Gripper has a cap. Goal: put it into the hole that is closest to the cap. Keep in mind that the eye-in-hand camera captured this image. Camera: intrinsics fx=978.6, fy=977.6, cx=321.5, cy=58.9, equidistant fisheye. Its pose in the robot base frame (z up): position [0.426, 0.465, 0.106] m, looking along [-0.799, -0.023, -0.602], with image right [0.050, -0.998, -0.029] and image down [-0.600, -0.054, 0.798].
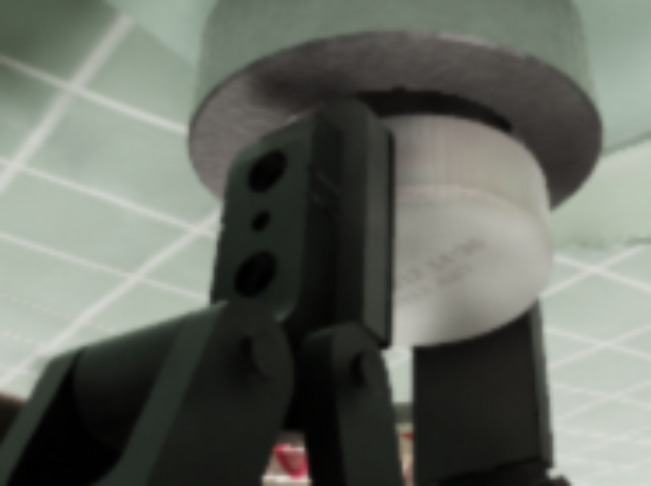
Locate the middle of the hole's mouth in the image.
[395, 163]
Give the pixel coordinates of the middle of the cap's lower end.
[417, 200]
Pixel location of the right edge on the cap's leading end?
[545, 196]
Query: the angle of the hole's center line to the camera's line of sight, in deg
59
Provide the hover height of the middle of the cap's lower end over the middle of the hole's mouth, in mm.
7
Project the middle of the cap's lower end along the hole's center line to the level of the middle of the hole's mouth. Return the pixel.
[416, 162]
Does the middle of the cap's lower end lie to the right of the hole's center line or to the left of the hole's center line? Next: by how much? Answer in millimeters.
4 mm right
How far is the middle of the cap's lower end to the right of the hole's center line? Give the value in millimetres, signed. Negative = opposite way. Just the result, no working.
4
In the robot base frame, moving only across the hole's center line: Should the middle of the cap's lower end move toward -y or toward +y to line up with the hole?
+y
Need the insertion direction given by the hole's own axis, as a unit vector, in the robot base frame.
[0.00, 0.00, -1.00]
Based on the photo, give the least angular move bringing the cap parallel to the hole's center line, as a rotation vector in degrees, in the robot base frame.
[1, -9, 0]
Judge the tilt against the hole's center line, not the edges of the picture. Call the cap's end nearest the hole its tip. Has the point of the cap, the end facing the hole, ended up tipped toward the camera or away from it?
Away from it
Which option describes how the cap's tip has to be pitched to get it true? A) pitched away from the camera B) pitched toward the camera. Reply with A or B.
B
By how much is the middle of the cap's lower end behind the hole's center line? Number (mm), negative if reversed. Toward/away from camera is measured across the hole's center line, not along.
0
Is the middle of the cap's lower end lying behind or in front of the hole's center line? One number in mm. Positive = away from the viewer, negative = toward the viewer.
0
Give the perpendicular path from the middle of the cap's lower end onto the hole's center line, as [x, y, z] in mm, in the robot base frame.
[-0.7, 3.4, 0.0]
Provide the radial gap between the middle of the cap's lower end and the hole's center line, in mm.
4
